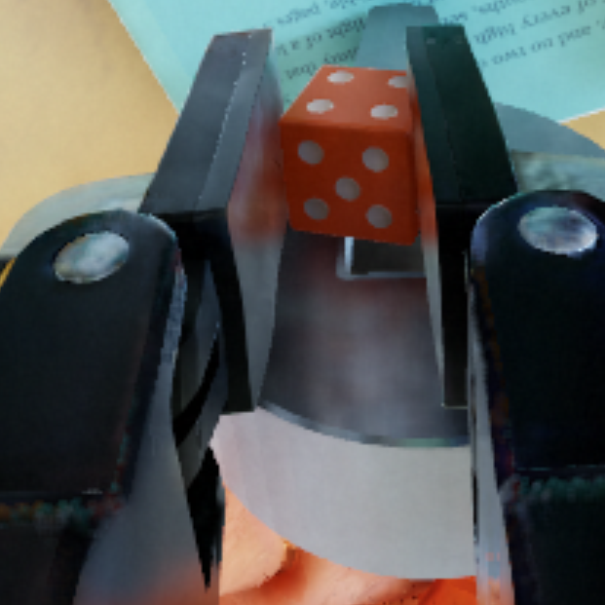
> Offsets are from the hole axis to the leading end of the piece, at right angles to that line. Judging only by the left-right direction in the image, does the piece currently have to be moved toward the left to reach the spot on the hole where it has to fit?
No
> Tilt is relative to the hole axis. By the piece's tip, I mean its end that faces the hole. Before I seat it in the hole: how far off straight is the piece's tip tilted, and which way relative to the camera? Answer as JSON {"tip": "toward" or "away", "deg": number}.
{"tip": "toward", "deg": 5}
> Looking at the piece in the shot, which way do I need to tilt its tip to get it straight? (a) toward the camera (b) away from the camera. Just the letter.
b
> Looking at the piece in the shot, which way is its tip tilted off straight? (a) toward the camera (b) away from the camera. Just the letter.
a
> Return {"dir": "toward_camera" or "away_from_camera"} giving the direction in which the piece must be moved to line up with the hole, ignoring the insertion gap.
{"dir": "toward_camera"}
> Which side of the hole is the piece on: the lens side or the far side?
the far side
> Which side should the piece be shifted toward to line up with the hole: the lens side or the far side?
the lens side
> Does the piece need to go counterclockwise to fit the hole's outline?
Yes
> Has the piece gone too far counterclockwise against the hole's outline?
No
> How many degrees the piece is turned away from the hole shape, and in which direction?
16° clockwise
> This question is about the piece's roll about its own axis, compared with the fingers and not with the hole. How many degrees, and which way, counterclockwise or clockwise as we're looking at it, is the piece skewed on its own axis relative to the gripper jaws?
18 degrees clockwise
